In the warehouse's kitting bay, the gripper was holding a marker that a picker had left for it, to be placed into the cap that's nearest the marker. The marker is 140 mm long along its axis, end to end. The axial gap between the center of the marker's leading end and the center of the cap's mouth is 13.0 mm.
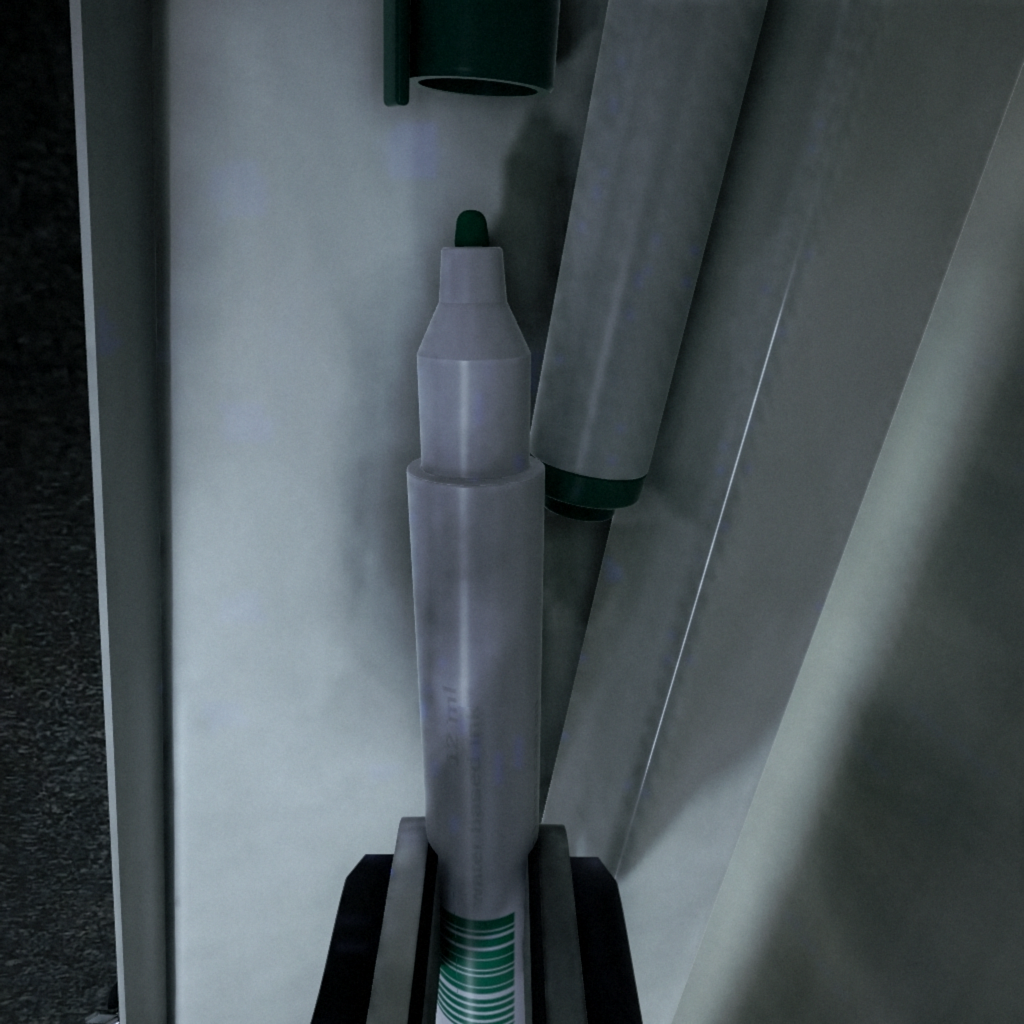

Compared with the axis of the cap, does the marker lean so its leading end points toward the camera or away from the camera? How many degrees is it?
Away, 5°
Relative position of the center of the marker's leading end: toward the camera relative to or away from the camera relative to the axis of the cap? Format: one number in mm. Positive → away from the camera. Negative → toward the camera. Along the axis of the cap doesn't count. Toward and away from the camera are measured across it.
-7.7
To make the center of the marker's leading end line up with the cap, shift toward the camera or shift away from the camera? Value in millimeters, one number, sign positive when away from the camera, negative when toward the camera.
7.7
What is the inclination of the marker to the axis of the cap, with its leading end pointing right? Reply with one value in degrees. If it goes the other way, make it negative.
-4
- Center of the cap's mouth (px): (478, 87)
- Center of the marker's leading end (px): (471, 209)
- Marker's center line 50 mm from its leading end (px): (478, 607)
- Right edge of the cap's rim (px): (538, 92)
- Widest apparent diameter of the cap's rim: 120 px
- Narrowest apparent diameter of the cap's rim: 15 px
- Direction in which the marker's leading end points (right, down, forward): [0.00, -0.95, -0.32]
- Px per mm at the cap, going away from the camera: 1.1
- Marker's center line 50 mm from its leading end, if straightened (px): (455, 593)
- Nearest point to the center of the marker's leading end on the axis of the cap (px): (473, 208)
